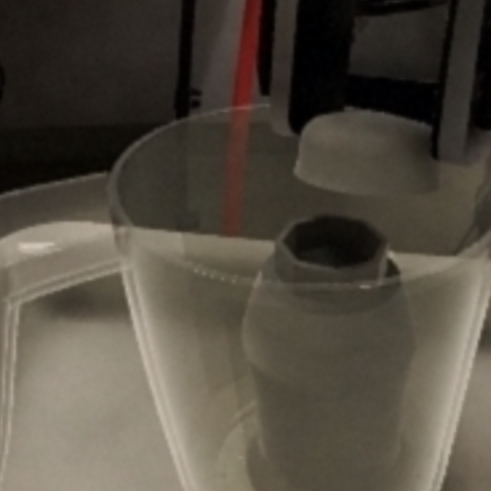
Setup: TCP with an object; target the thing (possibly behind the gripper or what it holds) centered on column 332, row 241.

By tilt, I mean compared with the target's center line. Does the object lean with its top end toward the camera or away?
away
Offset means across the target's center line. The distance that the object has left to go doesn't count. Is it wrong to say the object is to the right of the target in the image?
No
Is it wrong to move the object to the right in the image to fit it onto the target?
Yes
